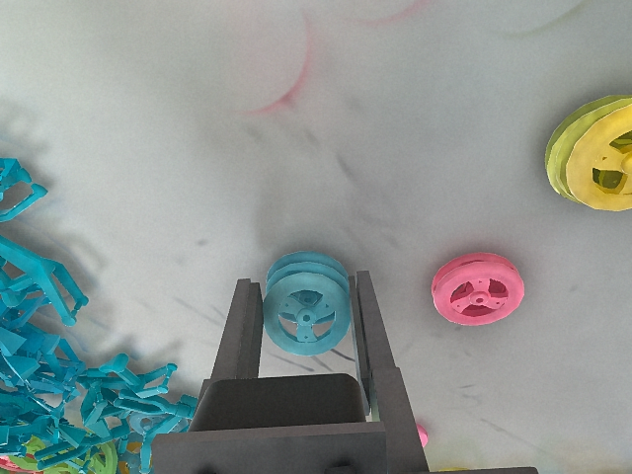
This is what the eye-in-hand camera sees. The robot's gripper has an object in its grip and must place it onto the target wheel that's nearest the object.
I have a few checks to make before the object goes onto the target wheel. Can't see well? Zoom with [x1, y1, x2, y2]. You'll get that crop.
[220, 240, 380, 400]
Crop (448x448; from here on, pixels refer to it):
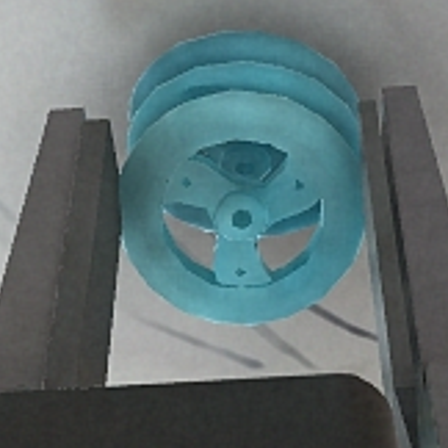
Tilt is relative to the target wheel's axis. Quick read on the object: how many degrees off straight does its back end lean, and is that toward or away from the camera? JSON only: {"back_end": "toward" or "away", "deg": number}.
{"back_end": "toward", "deg": 24}
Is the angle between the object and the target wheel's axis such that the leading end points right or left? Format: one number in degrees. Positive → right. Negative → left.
-1
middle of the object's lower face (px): (242, 200)
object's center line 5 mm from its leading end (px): (241, 219)
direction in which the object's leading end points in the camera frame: [0.00, -0.29, 0.96]
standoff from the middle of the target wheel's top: 5.7 mm
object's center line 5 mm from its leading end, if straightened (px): (239, 232)
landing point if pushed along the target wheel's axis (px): (244, 165)
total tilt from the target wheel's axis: 24°
